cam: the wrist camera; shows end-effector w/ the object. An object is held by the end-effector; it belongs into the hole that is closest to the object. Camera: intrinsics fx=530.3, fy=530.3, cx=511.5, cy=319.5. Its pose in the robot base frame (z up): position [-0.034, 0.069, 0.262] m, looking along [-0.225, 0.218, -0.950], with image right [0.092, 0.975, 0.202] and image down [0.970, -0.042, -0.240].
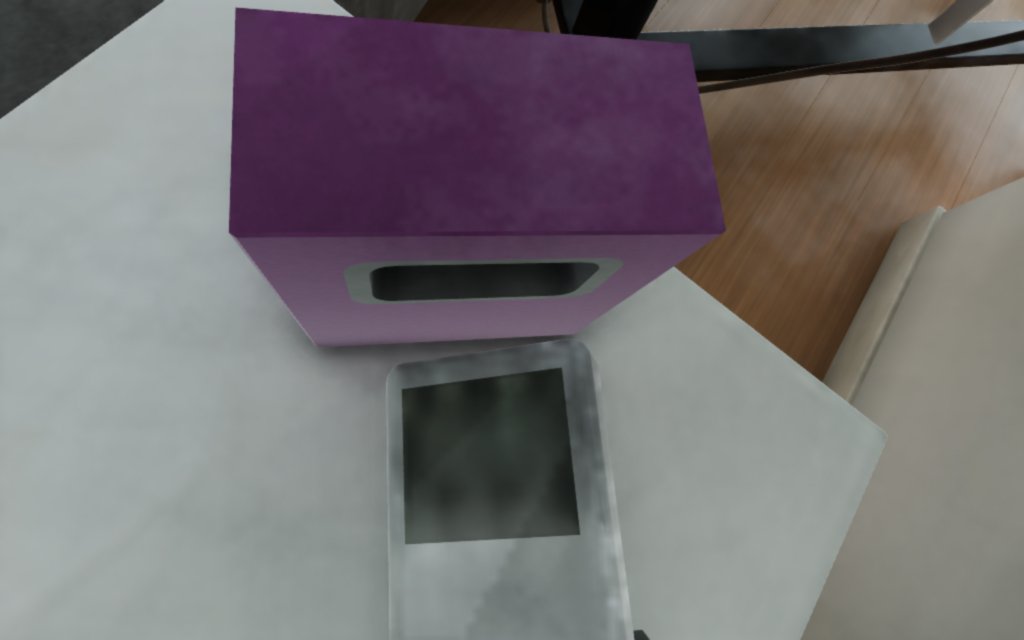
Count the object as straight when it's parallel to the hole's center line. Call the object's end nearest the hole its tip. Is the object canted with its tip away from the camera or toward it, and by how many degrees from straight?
Tip away from the camera, 3.7°
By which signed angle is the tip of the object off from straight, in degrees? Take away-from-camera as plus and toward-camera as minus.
+3.7°
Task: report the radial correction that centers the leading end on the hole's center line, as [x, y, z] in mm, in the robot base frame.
[0.0, 0.0, -1.9]
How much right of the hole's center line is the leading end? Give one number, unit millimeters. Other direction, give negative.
0.3
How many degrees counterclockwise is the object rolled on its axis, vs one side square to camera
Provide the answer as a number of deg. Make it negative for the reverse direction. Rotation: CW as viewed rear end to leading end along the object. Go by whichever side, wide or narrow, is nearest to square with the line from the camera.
17.6
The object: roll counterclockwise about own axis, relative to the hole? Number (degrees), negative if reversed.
28.0
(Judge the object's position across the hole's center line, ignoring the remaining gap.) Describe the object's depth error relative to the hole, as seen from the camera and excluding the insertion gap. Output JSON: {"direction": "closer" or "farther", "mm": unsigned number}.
{"direction": "closer", "mm": 1.9}
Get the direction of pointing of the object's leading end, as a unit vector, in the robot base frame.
[-1.00, 0.02, -0.06]
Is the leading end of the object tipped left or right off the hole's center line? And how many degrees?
0.8° right
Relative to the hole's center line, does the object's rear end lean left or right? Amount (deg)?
0.8° left
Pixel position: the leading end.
(491,356)
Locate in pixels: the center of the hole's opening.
(484,282)
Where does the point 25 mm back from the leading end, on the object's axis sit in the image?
(500,483)
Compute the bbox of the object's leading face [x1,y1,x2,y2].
[385, 333, 593, 375]
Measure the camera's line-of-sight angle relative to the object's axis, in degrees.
77.1
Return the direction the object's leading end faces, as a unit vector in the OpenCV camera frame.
[-0.08, -0.95, 0.29]
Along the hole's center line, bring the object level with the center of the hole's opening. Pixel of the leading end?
(485,280)
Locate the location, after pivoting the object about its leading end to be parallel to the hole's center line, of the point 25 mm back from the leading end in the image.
(502,482)
